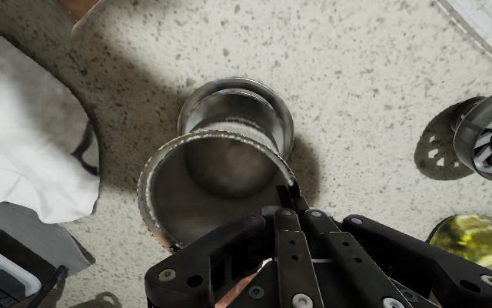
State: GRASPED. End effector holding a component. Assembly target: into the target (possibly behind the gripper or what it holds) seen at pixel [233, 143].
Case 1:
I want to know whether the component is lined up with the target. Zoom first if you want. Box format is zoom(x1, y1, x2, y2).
zoom(110, 50, 310, 250)
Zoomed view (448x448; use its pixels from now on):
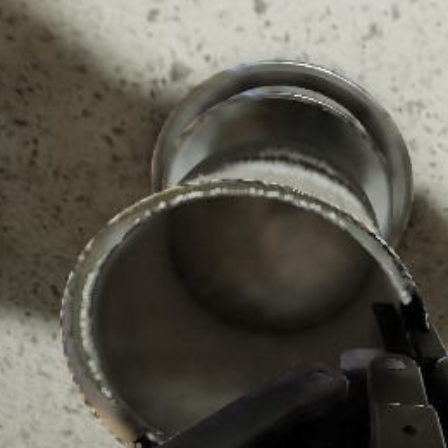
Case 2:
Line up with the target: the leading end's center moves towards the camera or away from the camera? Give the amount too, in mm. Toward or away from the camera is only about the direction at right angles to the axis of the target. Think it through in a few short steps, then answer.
Leading end at [272, 242], target at [277, 209]
Gap along the axis ≈ 33.4 mm
Pushed straight in, it lands at [279, 208]
Its miss has a component of 1.1 px towards the camera
Scale that way ≈ 1.88 px/mm
Offset = 1.1 / 1.88 = 0.6 mm
Final answer: away, 0.6 mm
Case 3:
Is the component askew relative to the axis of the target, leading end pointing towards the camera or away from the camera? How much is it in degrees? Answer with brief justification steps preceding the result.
If it were straight, the component would be seen about 30° from end-on
It's seen about 24° from end-on
Its tail end leans 30 - 24 = 6° towards the camera, so its leading end points away from the camera
Final answer: away, 6 degrees
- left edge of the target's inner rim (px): [166, 185]
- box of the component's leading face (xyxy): [168, 140, 376, 330]
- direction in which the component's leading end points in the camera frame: [0.04, -0.38, 0.92]
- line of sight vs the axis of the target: 26 degrees
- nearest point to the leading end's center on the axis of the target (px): [269, 242]
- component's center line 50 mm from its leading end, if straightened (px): [257, 313]
